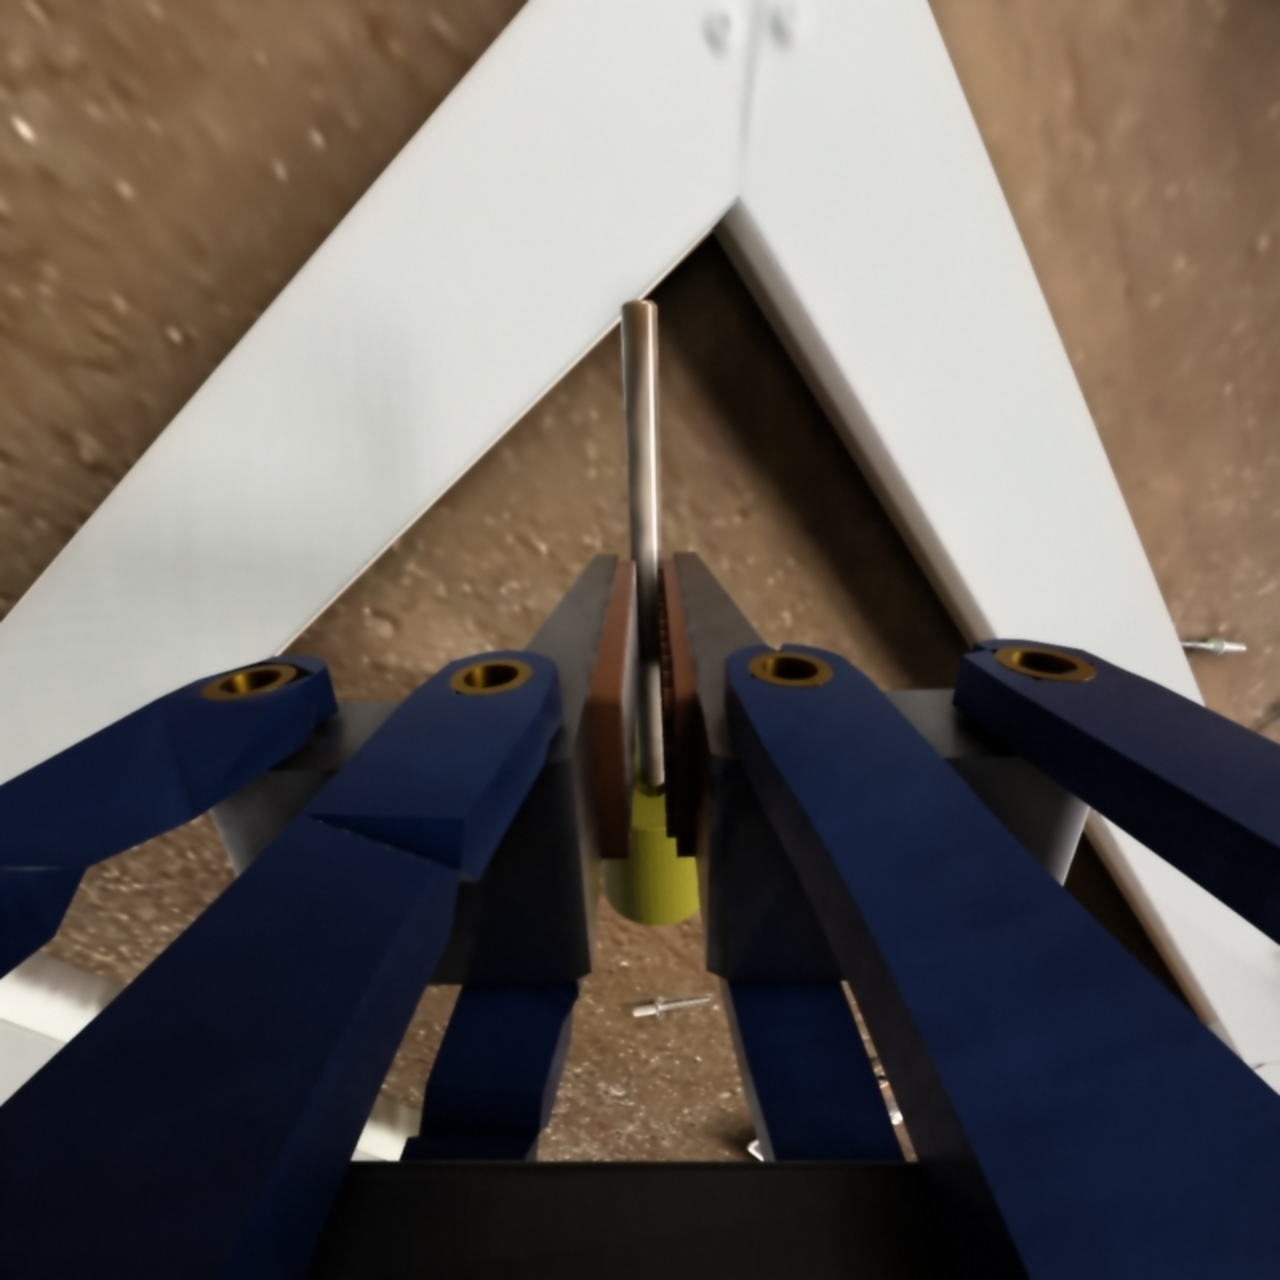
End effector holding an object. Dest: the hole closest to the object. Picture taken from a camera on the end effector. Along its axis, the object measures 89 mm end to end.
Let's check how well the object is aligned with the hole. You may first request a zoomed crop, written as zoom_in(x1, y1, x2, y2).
zoom_in(550, 640, 750, 840)
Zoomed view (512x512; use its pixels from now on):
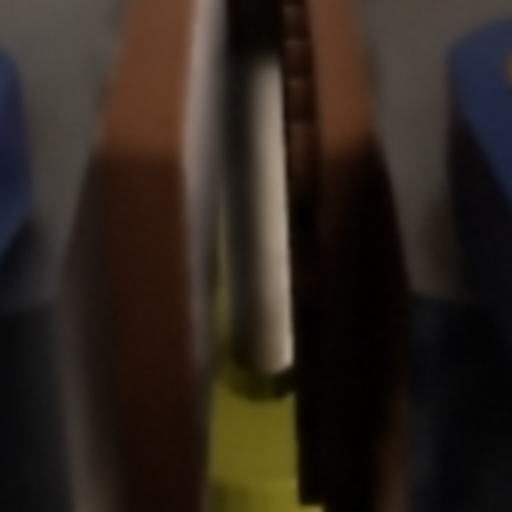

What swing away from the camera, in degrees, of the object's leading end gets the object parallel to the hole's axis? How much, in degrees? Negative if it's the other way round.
+5

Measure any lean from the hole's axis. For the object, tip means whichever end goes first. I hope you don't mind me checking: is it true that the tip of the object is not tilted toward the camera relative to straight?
No

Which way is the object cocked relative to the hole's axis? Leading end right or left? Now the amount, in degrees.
0°
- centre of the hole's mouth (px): (263, 373)
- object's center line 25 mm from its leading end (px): (254, 84)
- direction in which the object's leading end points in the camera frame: [0.03, 0.94, 0.33]
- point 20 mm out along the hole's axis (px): (255, 171)
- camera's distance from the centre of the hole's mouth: 12.0 cm
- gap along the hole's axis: 1.8 mm
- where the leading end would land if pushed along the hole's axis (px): (262, 374)
